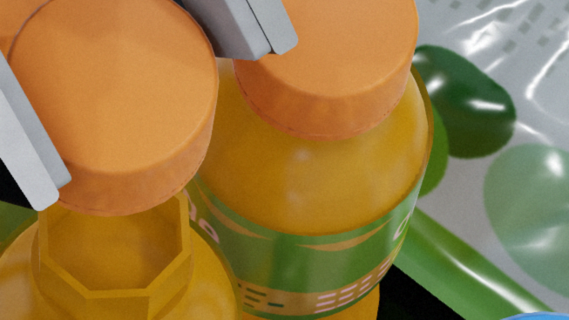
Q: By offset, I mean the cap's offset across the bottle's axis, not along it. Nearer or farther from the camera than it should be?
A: farther
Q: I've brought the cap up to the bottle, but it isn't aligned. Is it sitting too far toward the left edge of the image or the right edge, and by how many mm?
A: The left edge, 2.0 mm
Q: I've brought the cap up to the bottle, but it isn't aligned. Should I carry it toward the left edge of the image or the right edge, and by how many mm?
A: The right edge, 2.0 mm
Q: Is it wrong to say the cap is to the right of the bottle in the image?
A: Yes
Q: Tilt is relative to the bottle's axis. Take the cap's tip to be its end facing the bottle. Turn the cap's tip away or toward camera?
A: toward
